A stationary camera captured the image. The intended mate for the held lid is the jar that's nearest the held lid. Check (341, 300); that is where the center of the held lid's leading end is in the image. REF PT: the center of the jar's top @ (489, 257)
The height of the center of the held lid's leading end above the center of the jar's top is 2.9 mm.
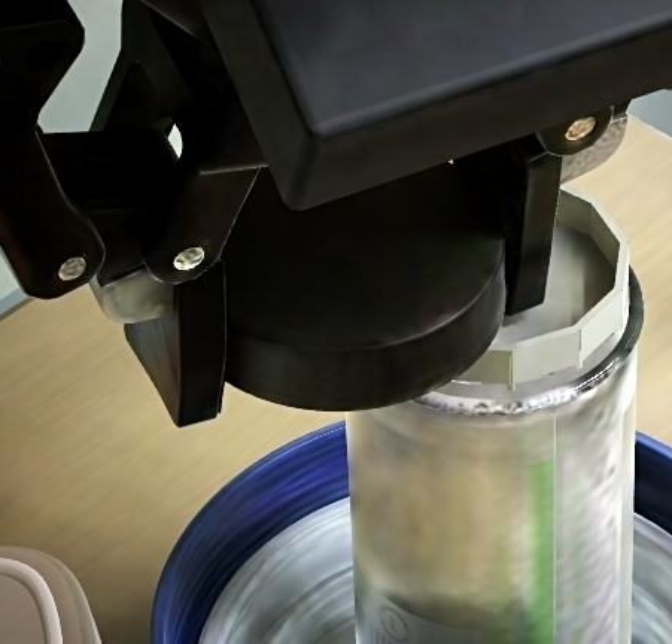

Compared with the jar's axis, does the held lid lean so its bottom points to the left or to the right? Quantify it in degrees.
0 deg
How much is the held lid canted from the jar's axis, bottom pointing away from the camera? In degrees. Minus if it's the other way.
1
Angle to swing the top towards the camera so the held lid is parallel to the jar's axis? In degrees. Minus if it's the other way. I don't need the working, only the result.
-1
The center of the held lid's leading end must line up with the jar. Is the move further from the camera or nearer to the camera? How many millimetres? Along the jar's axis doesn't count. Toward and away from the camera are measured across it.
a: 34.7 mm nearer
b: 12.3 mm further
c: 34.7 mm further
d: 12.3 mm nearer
b
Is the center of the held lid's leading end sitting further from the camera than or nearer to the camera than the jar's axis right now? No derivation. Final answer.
Nearer
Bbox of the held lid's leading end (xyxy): [179, 193, 505, 412]
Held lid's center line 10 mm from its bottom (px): (339, 250)
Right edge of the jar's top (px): (630, 252)
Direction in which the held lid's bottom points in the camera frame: [0.02, 0.74, 0.67]
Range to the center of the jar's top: 61.9 cm
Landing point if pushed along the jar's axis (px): (342, 314)
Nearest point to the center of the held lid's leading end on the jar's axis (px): (489, 242)
